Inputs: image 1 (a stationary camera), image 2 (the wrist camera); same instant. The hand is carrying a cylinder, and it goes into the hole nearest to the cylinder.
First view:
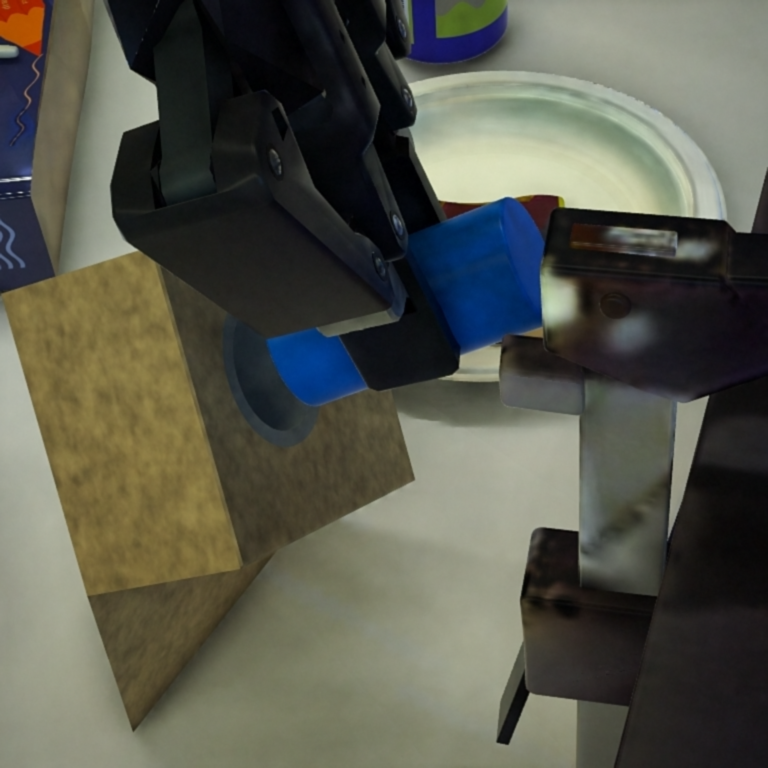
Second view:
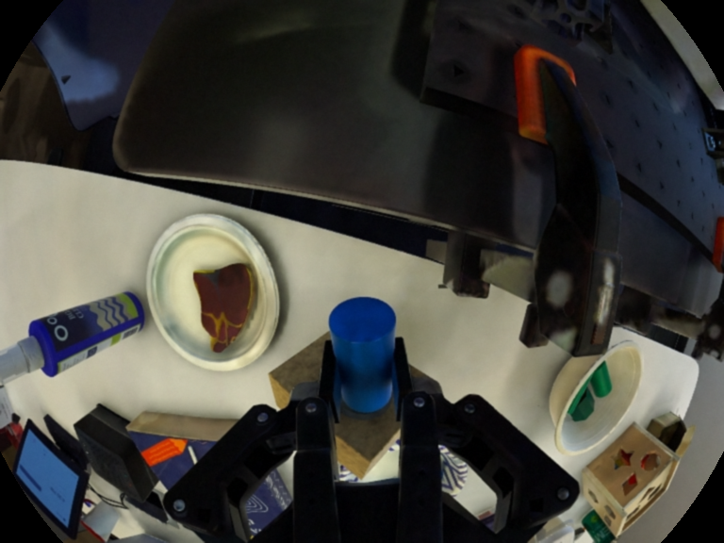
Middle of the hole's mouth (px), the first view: (273, 365)
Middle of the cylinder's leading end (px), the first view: (295, 347)
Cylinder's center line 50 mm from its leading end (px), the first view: (490, 274)
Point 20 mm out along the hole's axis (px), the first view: (344, 347)
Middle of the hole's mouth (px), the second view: (361, 392)
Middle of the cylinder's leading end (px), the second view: (366, 391)
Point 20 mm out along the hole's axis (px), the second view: (365, 374)
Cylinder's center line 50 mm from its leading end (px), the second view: (362, 333)
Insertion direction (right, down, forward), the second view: [-0.11, 0.82, 0.56]
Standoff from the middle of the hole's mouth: 10.4 mm
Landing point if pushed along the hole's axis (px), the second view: (364, 399)
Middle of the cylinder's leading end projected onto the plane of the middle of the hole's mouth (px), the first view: (259, 356)
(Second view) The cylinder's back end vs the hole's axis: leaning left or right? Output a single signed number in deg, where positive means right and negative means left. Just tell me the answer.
-9
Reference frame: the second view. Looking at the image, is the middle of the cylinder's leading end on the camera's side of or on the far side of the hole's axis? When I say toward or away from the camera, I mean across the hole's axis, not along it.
Camera's side
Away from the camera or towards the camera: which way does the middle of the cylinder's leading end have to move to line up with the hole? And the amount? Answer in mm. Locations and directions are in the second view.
Away, 4.9 mm
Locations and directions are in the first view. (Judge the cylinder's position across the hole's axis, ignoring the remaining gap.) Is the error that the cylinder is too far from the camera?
No
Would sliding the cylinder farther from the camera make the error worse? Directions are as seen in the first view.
No
